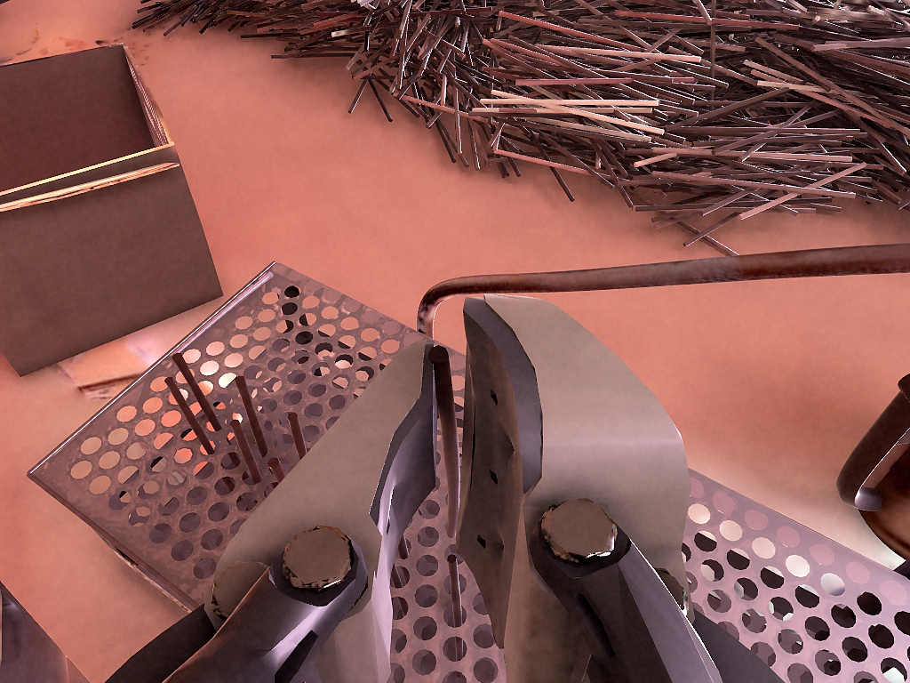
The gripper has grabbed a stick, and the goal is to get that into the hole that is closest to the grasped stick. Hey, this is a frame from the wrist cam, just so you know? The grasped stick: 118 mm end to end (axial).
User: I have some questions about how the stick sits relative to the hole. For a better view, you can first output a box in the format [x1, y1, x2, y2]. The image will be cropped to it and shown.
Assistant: [320, 420, 540, 640]
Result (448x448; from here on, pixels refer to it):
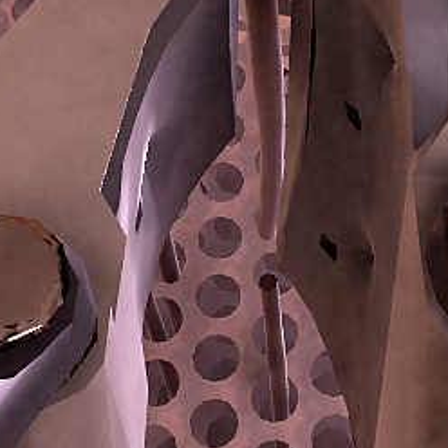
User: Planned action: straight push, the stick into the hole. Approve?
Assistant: Not yet. Swing the stick's back end 12 degrees to the far side, pivoting on its leading end. Then push it straight in.
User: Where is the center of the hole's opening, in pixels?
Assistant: [275, 333]
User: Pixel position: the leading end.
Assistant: [267, 230]
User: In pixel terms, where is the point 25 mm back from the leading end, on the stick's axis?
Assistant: [264, 186]
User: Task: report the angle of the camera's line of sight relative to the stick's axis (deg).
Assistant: 13
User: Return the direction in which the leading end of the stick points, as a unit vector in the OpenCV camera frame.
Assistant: [0.01, 0.47, 0.88]
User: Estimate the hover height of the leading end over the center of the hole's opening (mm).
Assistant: 43.6
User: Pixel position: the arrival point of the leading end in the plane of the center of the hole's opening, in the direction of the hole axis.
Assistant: [274, 342]
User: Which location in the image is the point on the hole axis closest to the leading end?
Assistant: [268, 221]
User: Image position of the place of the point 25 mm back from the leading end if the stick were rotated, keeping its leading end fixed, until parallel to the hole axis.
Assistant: [263, 149]
